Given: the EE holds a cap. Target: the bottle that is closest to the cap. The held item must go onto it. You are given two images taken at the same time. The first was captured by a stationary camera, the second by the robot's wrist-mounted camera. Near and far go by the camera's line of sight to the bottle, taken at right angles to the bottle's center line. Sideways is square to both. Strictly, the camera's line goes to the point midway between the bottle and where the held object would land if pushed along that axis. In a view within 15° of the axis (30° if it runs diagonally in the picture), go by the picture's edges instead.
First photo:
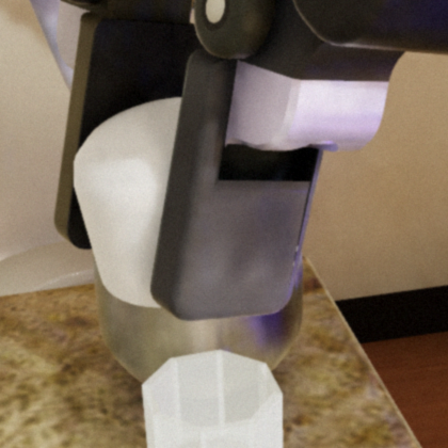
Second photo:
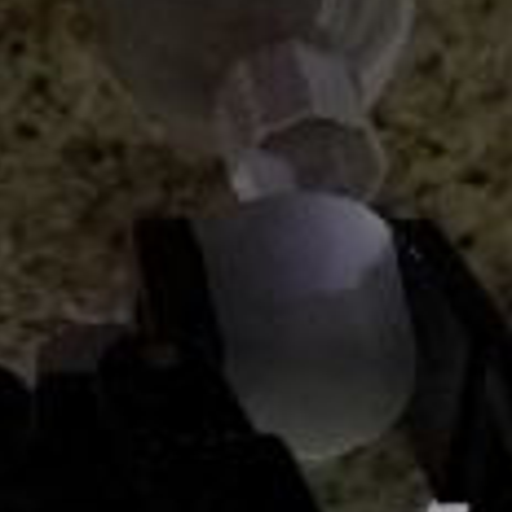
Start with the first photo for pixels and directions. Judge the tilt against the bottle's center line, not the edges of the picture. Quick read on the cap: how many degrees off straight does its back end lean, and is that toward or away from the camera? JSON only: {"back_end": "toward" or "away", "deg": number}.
{"back_end": "toward", "deg": 4}
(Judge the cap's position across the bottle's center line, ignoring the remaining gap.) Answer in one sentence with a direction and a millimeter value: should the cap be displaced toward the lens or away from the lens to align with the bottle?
It should be displaced 7.1 mm toward the lens.
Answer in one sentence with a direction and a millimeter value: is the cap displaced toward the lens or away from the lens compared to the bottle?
It is displaced 7.1 mm away from the lens.
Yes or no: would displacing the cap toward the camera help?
Yes
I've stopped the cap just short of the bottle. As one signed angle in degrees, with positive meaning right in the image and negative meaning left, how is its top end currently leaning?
-9°
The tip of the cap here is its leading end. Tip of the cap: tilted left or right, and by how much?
Right by 9°
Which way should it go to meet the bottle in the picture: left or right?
Right
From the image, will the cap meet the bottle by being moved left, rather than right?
No
